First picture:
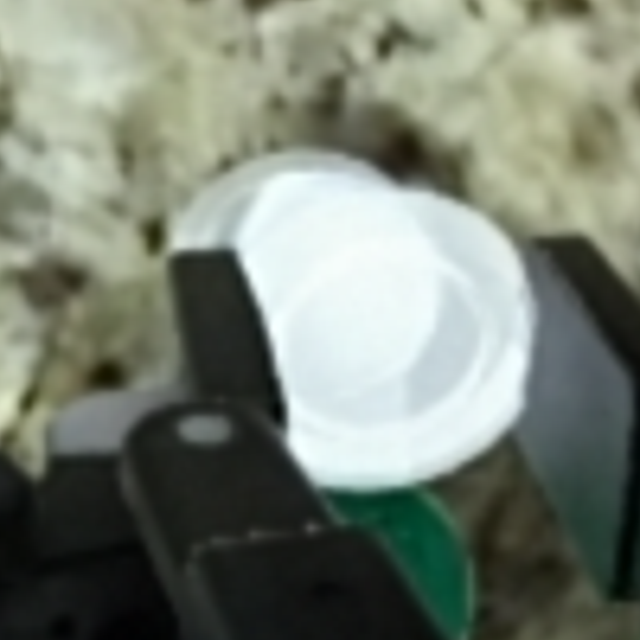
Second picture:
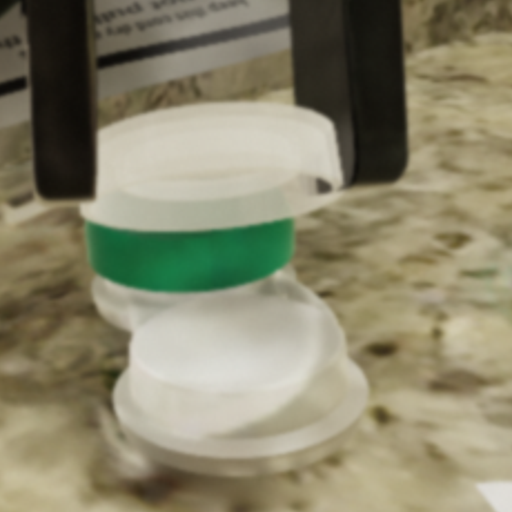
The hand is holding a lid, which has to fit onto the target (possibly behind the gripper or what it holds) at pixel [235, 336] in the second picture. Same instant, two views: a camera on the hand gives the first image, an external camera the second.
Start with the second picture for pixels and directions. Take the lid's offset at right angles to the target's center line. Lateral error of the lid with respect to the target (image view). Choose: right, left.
Left

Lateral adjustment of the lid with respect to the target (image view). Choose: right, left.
Right

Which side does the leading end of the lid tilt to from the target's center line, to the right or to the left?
right

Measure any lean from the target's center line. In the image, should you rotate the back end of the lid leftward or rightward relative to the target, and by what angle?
Rightward, 2°

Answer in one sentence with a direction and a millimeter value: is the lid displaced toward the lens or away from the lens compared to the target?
It is displaced 3.4 mm away from the lens.

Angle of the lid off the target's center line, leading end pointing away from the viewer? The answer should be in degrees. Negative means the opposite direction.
-34

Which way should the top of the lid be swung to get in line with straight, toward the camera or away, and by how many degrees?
Toward the camera, 34°
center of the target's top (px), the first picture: (320, 287)
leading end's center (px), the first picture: (374, 325)
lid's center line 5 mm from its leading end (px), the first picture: (381, 354)
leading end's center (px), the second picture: (210, 204)
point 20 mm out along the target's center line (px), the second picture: (229, 186)
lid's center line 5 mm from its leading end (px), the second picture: (207, 165)
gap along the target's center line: 16.5 mm
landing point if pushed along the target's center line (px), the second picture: (216, 325)
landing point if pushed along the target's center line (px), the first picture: (335, 320)
